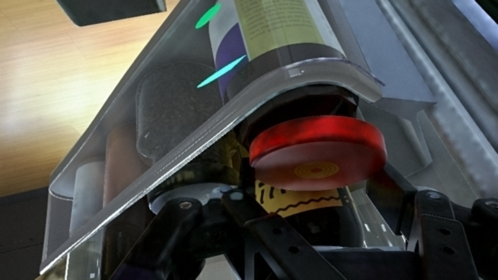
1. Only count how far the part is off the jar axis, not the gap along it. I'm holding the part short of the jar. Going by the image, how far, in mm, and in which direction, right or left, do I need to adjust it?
3.6 mm, left

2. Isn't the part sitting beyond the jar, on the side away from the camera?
Yes

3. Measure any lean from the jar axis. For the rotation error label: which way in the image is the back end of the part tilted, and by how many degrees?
Left, 12°

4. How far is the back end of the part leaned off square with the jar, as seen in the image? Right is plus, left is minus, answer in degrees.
-12°

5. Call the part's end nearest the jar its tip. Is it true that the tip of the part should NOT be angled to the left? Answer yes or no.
no
